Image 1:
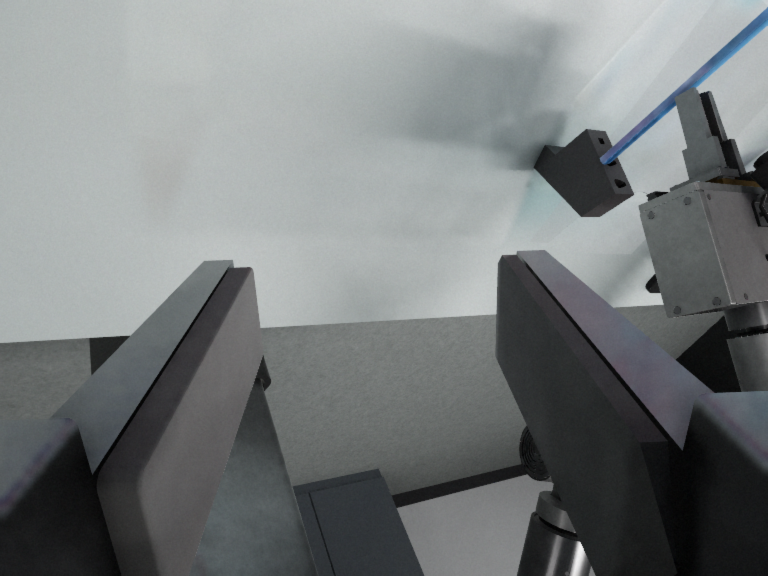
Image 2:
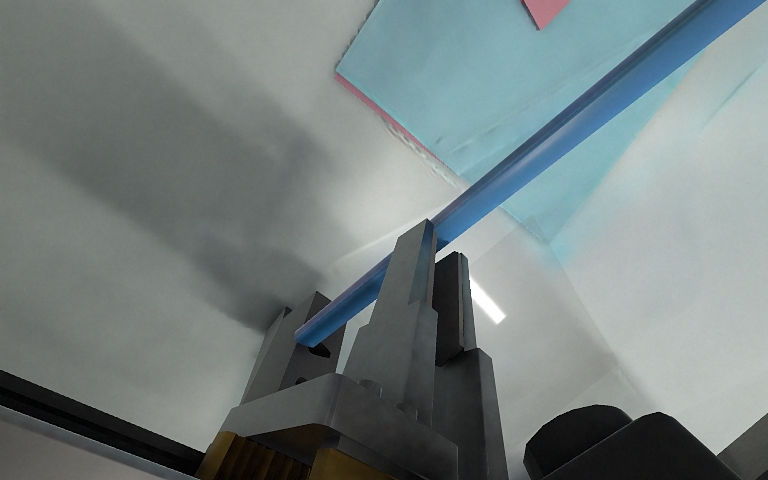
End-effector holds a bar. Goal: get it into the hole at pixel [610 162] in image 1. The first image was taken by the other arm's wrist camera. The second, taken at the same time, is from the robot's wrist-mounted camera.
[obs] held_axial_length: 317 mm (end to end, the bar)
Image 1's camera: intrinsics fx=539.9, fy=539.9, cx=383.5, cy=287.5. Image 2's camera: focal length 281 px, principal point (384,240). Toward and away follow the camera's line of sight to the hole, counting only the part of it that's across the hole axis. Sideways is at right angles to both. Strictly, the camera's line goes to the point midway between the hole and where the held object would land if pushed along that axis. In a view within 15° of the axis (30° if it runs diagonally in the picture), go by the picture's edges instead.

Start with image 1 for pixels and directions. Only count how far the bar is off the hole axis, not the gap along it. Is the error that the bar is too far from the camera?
No
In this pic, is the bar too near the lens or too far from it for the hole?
Too near
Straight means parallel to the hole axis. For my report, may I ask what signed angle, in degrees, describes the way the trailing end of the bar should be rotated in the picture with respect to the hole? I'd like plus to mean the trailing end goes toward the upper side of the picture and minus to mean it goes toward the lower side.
-5°
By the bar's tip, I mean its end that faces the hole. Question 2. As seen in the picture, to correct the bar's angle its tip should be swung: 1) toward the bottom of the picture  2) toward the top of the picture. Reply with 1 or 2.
2
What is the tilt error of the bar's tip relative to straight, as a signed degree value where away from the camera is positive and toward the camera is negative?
-3°
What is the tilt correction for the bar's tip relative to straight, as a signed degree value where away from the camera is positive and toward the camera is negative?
+3°
